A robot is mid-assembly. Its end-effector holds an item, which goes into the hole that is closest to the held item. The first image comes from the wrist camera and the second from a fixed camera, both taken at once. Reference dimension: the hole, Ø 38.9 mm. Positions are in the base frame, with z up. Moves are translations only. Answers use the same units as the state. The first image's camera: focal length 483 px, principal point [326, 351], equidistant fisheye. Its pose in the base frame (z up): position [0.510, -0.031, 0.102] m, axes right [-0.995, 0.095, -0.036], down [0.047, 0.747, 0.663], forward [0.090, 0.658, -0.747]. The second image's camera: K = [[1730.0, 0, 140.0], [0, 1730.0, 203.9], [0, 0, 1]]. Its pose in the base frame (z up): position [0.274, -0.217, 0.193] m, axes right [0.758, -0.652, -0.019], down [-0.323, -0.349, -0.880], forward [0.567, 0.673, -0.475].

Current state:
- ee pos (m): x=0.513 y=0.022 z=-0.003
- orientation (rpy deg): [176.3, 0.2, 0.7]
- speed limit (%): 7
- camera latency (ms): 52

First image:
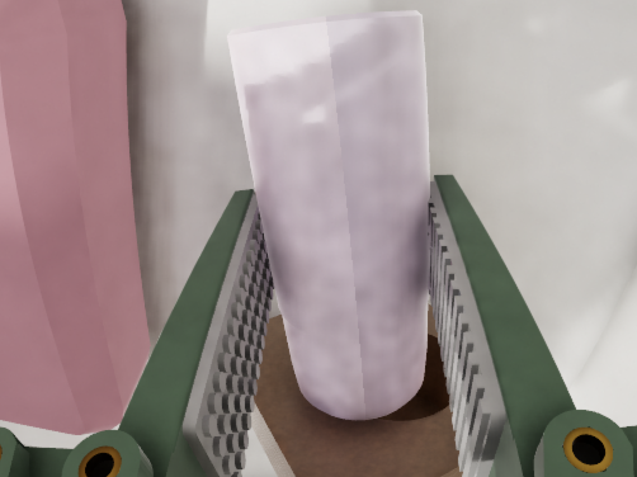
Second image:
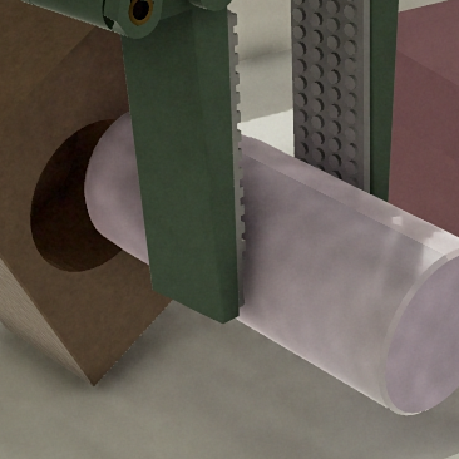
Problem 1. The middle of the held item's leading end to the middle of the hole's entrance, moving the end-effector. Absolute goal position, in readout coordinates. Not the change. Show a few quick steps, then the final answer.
Now at x=0.513 y=0.022 z=-0.003
Move by x=-0.011 y=0.002 z=-0.004
x: 0.513 - 0.011 = 0.502
y: 0.022 + 0.002 = 0.024
z: -0.003 - 0.004 = -0.007
So: x=0.502 y=0.024 z=-0.007
